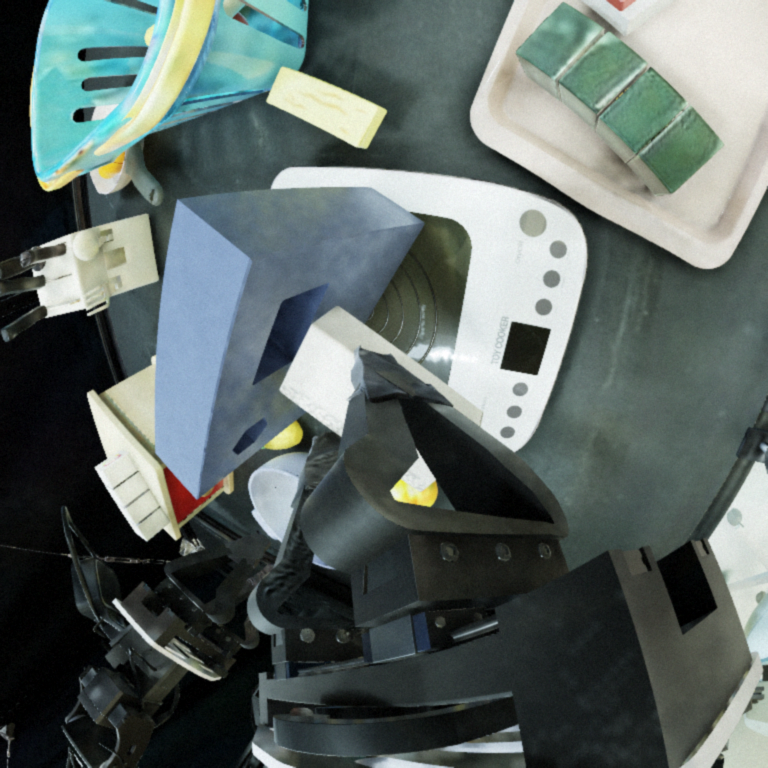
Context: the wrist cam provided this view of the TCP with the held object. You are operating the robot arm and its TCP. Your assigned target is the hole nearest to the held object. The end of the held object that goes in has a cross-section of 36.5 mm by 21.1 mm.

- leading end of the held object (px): (306, 348)
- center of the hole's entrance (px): (289, 335)
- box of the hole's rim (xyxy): [251, 282, 330, 386]
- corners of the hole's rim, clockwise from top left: (282, 300), (330, 282), (294, 359), (251, 386)
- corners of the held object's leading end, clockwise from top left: (310, 323), (337, 303), (303, 367), (277, 391)
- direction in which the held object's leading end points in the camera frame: [-0.81, -0.59, -0.02]
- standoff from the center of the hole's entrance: 5 mm
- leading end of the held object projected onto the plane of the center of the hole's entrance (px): (297, 340)
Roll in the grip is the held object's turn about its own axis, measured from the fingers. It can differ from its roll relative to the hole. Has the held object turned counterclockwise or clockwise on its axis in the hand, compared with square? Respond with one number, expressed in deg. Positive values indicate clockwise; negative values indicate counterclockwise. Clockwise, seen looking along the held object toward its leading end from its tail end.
-1.3
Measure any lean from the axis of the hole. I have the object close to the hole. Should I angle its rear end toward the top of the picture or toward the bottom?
Bottom
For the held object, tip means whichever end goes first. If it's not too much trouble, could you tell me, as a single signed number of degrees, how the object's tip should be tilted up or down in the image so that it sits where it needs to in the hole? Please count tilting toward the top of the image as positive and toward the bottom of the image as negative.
+4.4°
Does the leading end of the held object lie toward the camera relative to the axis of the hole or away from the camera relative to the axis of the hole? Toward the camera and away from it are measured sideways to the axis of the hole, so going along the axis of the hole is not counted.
away
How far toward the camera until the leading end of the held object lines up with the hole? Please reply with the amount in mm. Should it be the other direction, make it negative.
10
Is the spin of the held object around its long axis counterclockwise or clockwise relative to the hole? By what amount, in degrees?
clockwise, 2.2 degrees
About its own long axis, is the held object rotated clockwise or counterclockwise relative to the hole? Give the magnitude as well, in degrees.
clockwise, 2.2 degrees
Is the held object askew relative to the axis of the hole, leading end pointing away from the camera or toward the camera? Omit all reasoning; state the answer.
toward
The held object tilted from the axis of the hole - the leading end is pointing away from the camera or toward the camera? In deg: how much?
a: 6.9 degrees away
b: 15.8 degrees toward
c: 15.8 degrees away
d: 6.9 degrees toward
d
